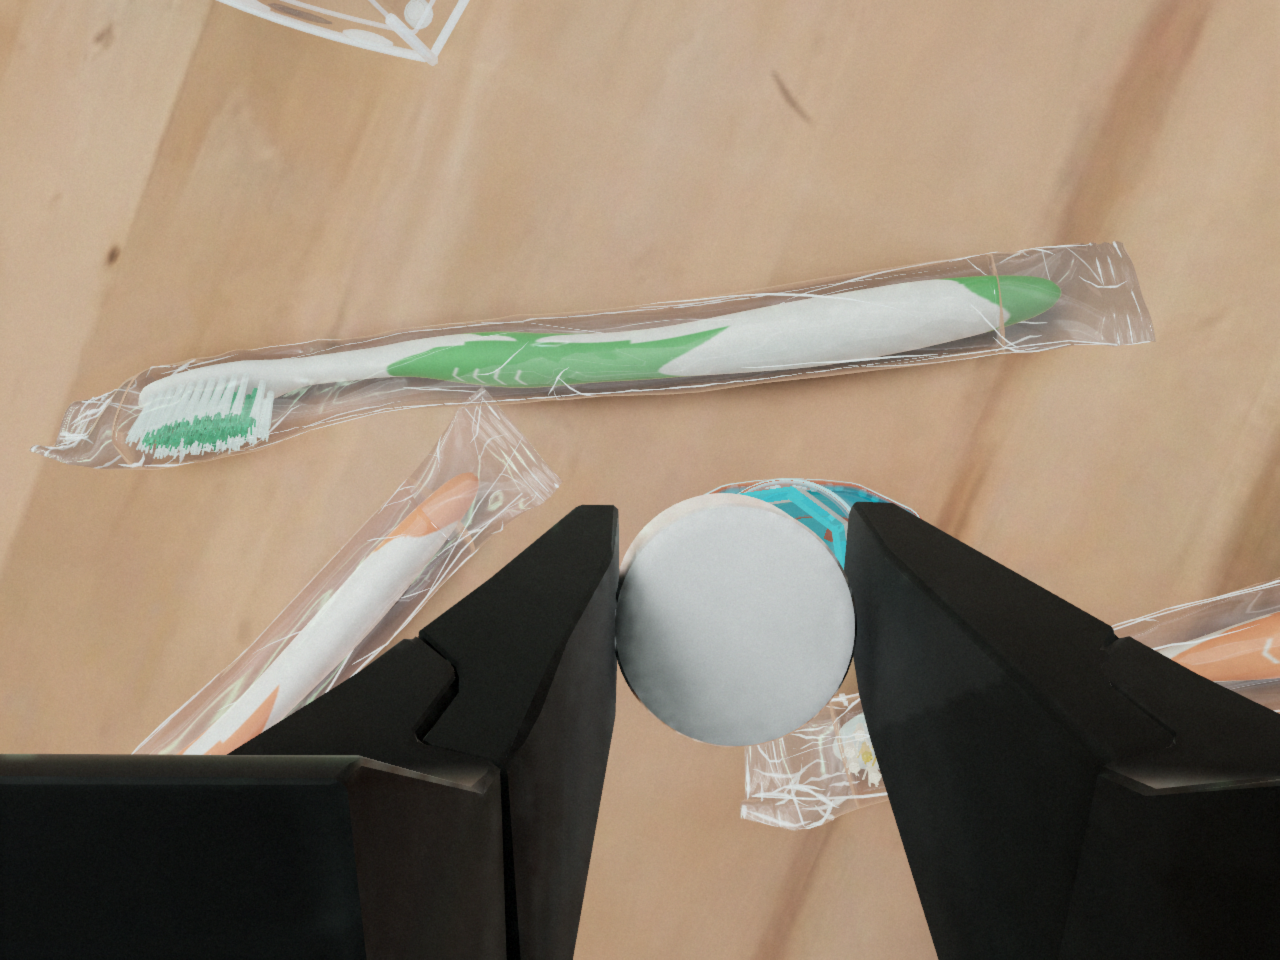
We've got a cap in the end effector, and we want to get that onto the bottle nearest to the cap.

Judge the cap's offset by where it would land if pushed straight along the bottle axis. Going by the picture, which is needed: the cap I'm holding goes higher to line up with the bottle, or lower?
higher
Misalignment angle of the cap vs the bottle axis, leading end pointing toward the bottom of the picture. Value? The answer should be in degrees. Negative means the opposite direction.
-2
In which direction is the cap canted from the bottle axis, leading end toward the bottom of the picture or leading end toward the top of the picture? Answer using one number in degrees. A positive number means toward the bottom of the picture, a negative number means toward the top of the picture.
-2
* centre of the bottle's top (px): x=772, y=565
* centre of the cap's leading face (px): x=722, y=601
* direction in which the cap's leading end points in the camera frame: [0.02, -0.01, 1.00]
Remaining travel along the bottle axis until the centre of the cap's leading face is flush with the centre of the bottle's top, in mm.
Can't tell exactly from nearly end-on: probably 1 to 14 mm. A look from the side would help.
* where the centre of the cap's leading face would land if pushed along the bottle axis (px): x=730, y=597
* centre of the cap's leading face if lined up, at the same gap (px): x=766, y=568
